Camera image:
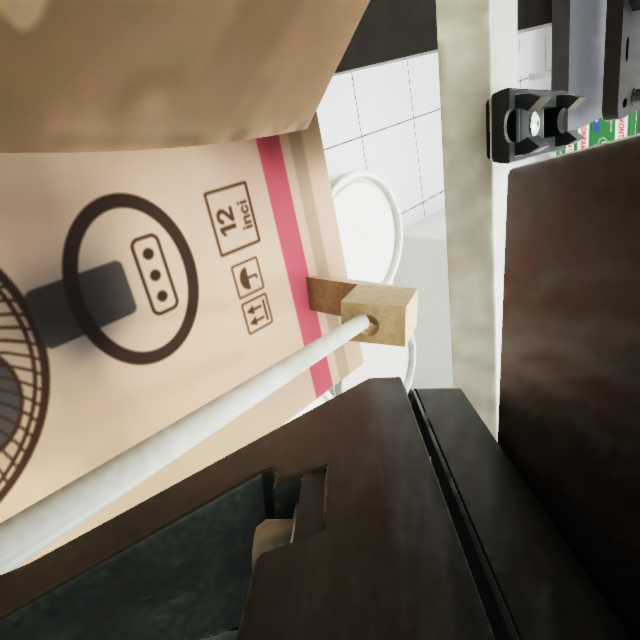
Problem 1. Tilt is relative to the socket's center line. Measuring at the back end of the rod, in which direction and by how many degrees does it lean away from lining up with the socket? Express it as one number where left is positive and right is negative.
+3°
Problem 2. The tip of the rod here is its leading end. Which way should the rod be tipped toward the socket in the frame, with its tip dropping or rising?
rising
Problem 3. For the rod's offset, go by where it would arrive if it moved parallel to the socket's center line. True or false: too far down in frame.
False
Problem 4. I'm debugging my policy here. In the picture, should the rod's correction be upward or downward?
Downward
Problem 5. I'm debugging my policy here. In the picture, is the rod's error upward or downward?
Upward
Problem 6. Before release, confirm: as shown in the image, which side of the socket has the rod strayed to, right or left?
Left
